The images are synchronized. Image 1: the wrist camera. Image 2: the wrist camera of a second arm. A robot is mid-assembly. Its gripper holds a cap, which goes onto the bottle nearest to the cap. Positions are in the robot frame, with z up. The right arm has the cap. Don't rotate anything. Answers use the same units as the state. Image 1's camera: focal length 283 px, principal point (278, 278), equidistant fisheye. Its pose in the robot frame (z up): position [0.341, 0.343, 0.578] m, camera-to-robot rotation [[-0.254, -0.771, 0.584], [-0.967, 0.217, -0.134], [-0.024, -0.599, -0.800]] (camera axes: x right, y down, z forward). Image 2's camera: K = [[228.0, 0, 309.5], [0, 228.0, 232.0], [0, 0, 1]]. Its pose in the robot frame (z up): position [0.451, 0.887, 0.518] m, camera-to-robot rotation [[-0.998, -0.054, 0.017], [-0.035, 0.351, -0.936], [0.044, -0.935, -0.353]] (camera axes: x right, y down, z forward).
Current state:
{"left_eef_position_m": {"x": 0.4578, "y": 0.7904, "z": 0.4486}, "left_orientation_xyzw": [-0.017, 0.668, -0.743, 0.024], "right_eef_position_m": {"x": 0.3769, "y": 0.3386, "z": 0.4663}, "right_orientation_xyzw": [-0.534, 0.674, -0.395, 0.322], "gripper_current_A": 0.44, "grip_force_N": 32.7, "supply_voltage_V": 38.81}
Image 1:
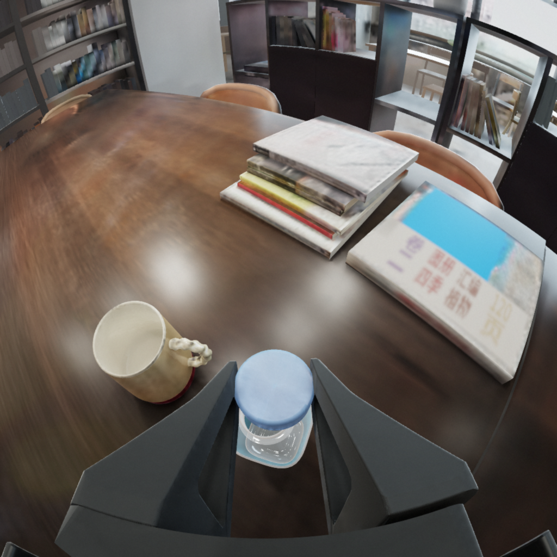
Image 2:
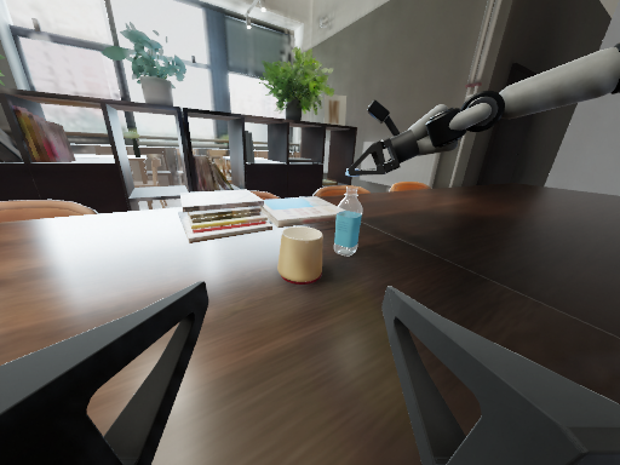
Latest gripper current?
0.44 A

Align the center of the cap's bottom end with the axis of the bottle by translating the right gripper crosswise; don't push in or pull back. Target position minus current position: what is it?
{"x": -0.0011, "y": 0.0067, "z": 0.0000}
